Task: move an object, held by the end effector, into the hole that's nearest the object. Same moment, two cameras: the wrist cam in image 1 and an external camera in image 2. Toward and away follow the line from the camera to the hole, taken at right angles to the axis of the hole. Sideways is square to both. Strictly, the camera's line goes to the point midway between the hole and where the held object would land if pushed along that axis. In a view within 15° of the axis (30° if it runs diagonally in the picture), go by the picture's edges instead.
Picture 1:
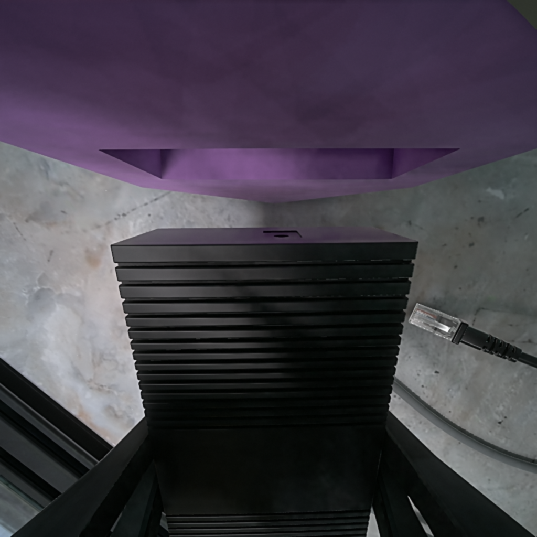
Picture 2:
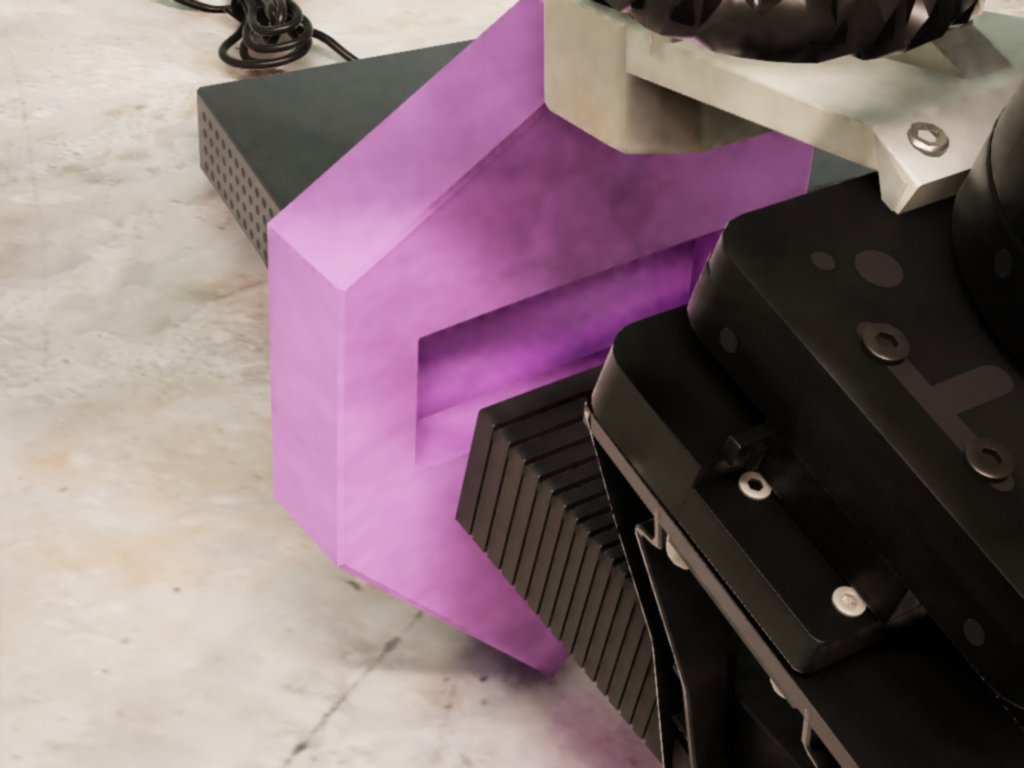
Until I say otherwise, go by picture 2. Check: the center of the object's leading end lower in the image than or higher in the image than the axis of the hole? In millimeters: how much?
2.9 mm lower

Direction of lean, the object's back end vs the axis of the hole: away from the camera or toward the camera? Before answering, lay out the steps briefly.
If it were straight, the object would be seen about 53° from end-on
It's seen about 60° from end-on
Its back end leans 60 - 53 = 7° away from the camera, so its leading end points toward the camera
Final answer: Away

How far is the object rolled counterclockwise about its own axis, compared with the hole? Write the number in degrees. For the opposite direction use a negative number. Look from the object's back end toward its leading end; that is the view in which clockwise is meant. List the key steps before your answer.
Across its leading end, its midline runs from [466, 464] to [774, 348]
Matched to the hole, that would run from [465, 470] to [776, 342]
So it's rolled about 2° clockwise
Final answer: -2

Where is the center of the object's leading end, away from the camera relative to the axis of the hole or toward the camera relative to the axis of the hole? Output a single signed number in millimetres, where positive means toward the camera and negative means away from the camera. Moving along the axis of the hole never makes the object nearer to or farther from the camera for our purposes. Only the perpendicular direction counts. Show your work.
Picture 2: leading end at [628, 403], hole at [583, 343]
Picture 1: leading end at [265, 233], hole at [275, 167]
Let g be the gap along the axis, d the offset away from picture 2's camera, and s the offset downward in picture 2
s ≈ 2.9 mm
In picture 2 it looks 12.3 mm out along the axis: 0.78 g + 0.63 d = 12.3
In picture 1 it looks -2.6 mm across the axis (right is positive): 0.66 d - 0.75 s = -2.6
Solving: g = 16.3 mm, d = -0.6 mm
Final answer: 0.6
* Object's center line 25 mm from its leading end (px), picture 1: [266, 318]
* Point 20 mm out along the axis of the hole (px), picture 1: [275, 248]
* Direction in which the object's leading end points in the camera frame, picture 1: [-0.01, -0.95, -0.30]
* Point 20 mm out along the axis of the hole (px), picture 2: [654, 403]
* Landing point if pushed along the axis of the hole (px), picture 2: [571, 355]
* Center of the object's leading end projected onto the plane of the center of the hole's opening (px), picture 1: [265, 169]

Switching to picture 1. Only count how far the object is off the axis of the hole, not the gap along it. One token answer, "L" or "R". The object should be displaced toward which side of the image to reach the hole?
R

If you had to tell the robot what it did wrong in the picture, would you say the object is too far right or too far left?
I'd say it's too far left.
